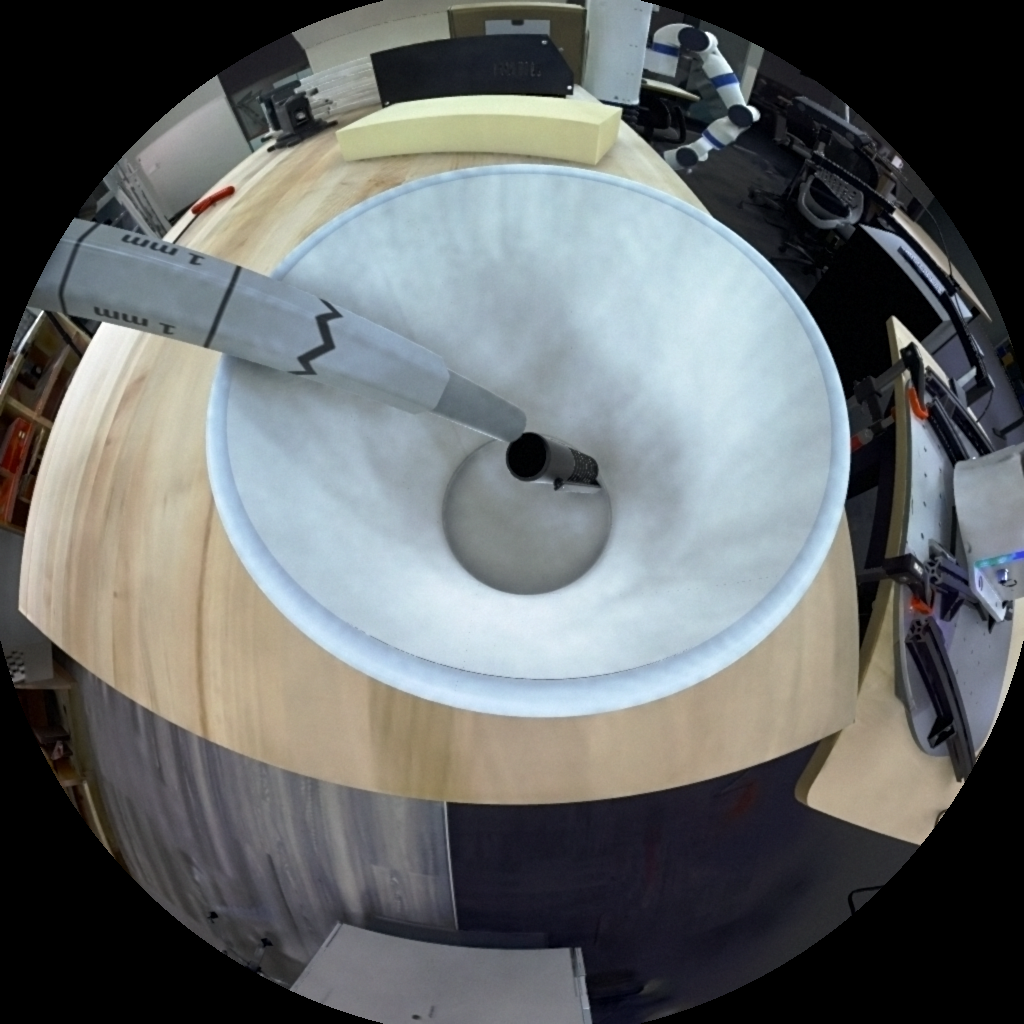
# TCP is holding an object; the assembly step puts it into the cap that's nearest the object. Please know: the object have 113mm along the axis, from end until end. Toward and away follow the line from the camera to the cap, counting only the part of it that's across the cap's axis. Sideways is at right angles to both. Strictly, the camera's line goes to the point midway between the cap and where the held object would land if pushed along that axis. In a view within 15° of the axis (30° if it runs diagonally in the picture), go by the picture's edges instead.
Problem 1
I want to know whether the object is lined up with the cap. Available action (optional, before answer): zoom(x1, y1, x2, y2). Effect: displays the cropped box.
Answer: zoom(420, 350, 580, 510)
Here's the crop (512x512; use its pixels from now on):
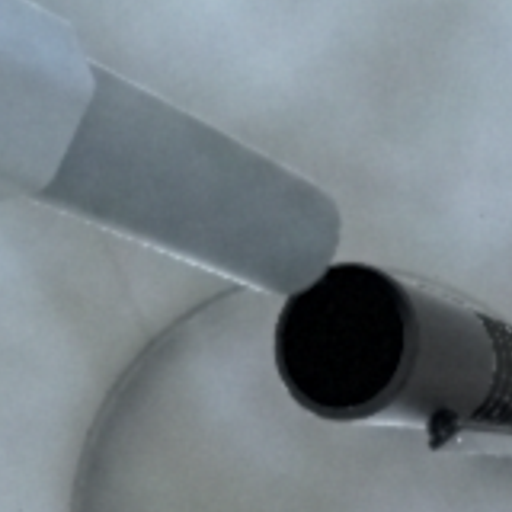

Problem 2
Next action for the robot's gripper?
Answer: Tilt the object's tail end 4 degrees down in the image and 7 degrees towards the camera, pivoting on its leading end. Move the object 6.3 mm down in the image and 3.8 mm towards the camera. Then push it straight in.

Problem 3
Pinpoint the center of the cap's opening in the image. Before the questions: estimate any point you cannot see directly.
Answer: (341, 341)

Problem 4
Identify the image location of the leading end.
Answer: (289, 237)

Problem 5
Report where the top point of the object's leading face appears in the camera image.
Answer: (309, 180)

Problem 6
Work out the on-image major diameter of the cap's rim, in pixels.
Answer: 136 px

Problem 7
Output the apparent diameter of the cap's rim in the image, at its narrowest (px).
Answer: 120 px

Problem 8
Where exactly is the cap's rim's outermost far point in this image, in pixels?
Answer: (285, 322)

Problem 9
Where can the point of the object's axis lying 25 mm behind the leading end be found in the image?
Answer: (43, 123)

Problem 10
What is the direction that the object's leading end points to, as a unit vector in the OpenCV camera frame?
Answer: [0.56, 0.08, 0.83]

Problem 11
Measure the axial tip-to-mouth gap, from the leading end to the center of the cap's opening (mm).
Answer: 5.5 mm

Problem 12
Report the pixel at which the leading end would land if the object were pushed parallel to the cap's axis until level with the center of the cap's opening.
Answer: (323, 249)
